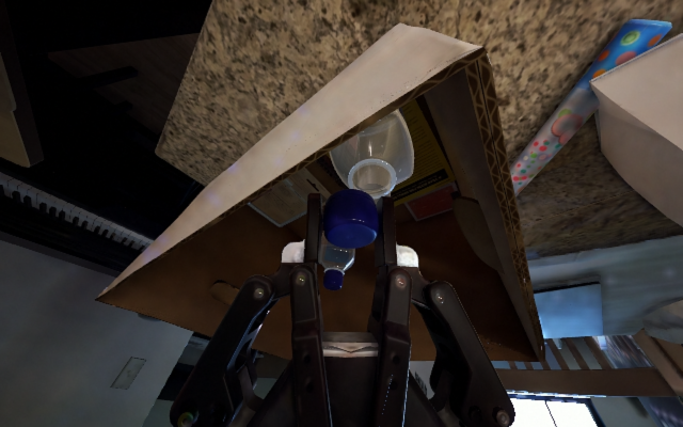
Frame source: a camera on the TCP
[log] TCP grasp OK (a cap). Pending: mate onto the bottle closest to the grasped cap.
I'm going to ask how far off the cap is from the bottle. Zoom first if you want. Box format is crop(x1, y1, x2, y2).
crop(310, 150, 430, 270)
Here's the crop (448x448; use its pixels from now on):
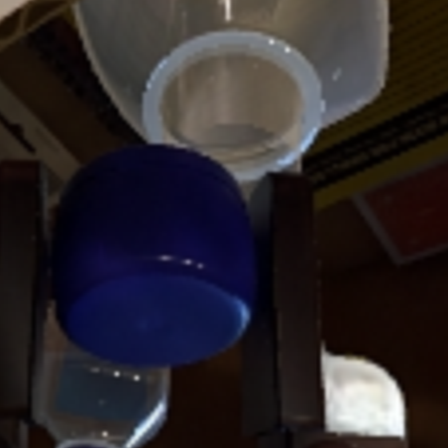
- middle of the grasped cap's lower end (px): (151, 207)
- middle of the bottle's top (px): (231, 179)
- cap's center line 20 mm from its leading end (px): (154, 312)
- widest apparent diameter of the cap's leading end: 186 px
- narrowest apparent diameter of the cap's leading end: 121 px
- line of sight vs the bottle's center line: 41°
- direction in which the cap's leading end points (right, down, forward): [0.00, -0.78, 0.62]
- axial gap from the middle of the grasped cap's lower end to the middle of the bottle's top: 8 mm
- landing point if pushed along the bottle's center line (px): (154, 177)
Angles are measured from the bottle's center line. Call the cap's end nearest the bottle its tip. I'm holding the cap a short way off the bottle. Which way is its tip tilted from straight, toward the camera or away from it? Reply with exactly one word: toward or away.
toward
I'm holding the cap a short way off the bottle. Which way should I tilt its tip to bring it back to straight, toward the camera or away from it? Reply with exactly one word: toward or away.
away
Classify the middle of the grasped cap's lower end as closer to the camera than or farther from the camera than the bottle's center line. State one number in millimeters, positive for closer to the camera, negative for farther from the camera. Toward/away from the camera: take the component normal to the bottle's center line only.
0
